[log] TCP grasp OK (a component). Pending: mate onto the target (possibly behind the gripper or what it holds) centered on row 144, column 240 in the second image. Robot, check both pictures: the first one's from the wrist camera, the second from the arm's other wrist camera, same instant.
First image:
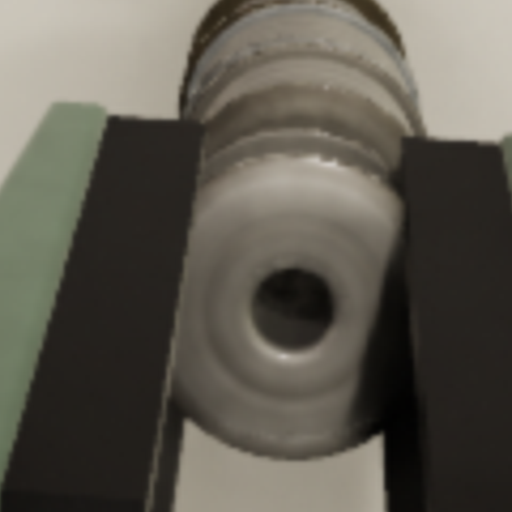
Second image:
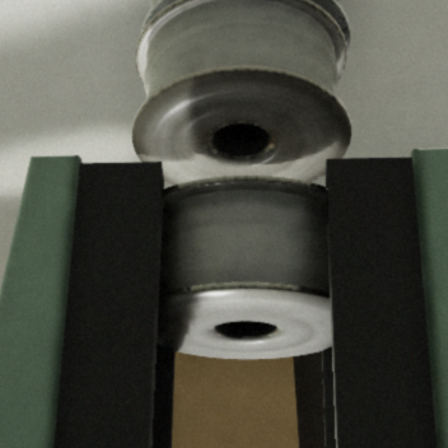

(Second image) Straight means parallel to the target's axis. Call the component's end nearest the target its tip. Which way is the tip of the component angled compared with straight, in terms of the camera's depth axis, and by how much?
Toward the camera, 10°
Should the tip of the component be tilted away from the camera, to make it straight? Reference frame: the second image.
Yes
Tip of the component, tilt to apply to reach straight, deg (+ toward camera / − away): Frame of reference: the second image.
-10°
